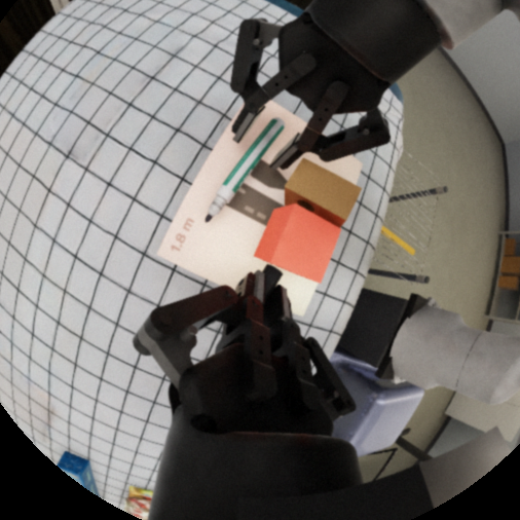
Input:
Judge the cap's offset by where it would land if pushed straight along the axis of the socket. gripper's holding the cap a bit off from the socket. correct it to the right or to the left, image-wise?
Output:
to the left
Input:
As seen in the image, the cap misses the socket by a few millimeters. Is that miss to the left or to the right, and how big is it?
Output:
To the right, 5.2 mm
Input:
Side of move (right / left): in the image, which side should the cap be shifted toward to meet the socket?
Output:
Left
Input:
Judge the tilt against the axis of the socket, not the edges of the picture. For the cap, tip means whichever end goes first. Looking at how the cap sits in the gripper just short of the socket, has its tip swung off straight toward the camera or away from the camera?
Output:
Its tip has swung 9° away from the camera.
